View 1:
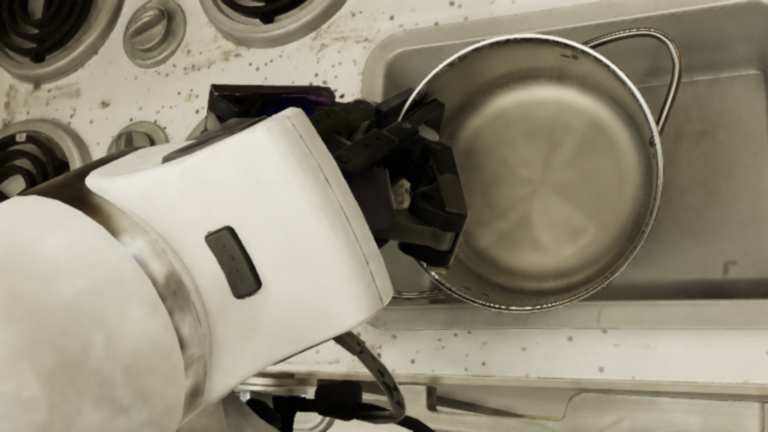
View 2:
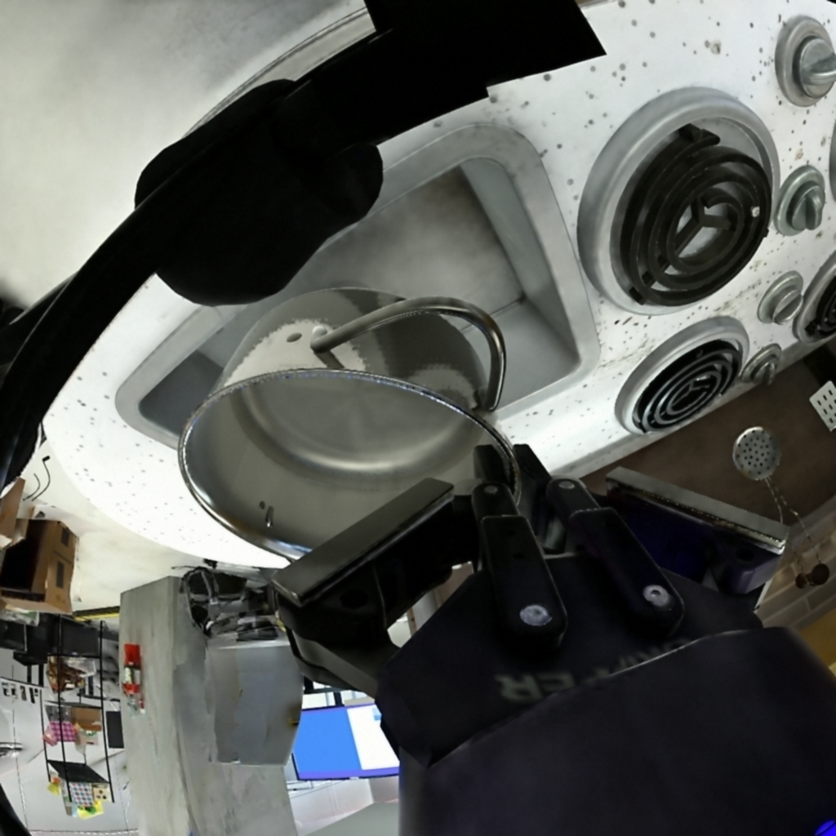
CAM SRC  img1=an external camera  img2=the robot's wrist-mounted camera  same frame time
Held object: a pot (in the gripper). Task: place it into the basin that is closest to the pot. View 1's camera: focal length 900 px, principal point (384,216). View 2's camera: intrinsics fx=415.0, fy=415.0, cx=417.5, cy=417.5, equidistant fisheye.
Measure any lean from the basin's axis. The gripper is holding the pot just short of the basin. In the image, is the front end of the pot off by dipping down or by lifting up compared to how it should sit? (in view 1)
up
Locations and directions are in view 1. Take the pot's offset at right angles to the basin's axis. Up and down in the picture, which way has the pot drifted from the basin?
Down
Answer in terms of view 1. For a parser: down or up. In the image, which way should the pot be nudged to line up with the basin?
up
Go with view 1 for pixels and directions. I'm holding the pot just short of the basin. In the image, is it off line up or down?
down
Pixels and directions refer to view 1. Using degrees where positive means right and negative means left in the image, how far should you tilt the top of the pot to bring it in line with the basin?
-5°
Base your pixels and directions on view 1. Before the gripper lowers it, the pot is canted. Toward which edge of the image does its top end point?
Right
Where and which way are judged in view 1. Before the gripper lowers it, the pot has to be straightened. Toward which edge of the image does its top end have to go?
Left
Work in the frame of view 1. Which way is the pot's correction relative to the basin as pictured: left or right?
Right
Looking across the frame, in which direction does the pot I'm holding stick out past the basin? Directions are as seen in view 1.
To the left.
